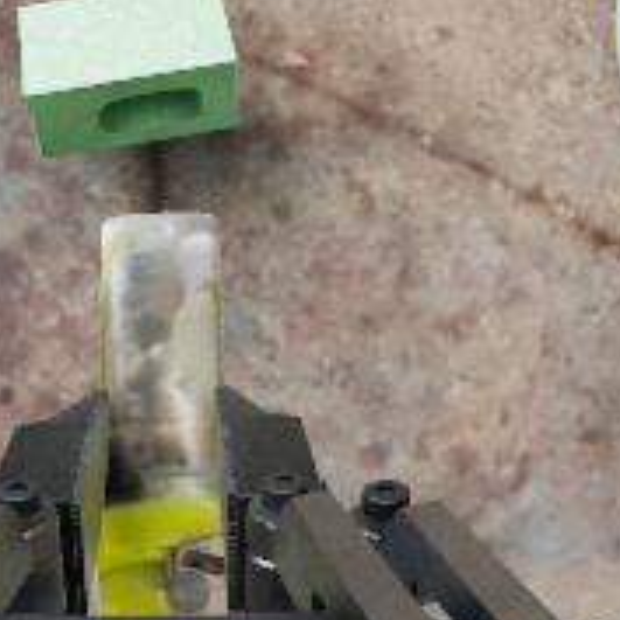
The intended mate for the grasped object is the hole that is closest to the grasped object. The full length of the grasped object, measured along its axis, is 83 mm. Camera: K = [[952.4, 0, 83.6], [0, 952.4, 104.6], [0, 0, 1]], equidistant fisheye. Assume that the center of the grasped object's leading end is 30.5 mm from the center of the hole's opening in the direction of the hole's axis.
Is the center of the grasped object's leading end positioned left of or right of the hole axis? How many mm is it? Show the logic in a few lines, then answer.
Leading end at (158, 223), hole at (151, 111)
Gap along the axis ≈ 30.5 mm
Pushed straight in, it lands at (141, 113)
Its miss has a component of 10.9 px left
Scale that way ≈ 4.32 px/mm
Offset = 10.9 / 4.32 = 2.5 mm
Final answer: left, 2.5 mm
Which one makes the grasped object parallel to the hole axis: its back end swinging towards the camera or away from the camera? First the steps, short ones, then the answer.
If it were straight, the grasped object would be seen about 57° from end-on
It's seen about 61° from end-on
Its back end leans 61 - 57 = 4° away from the camera, so its leading end points towards the camera
Final answer: towards
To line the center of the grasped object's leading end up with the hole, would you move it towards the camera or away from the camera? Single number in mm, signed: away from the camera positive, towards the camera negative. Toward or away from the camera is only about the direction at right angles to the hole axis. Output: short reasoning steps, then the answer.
Leading end at (158, 223), hole at (151, 111)
Gap along the axis ≈ 30.5 mm
Pushed straight in, it lands at (141, 113)
Its miss has a component of 0.7 px away from the camera
Scale that way ≈ 2.74 px/mm
Offset = 0.7 / 2.74 = 0.3 mm
Final answer: -0.3
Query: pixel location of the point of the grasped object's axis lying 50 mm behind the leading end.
(165, 452)
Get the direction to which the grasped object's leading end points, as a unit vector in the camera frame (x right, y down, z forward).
[0.01, -0.81, 0.59]
